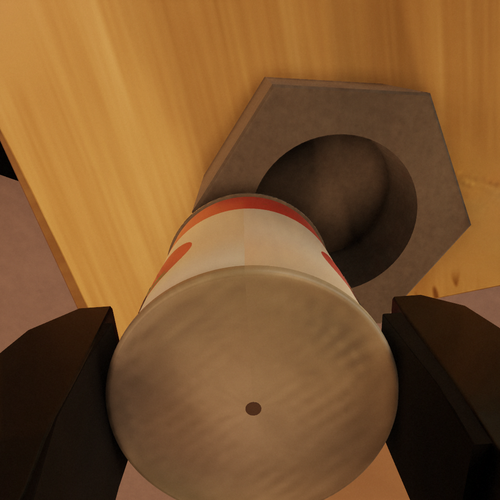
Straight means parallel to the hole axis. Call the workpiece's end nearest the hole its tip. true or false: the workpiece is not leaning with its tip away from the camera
false
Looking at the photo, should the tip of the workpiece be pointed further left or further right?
It should be pointed further right.
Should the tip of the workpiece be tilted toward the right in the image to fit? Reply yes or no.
yes
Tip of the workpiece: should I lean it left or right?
Right.
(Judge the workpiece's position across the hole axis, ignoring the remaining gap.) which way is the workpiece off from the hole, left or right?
left
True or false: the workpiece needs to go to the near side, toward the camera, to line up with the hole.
True
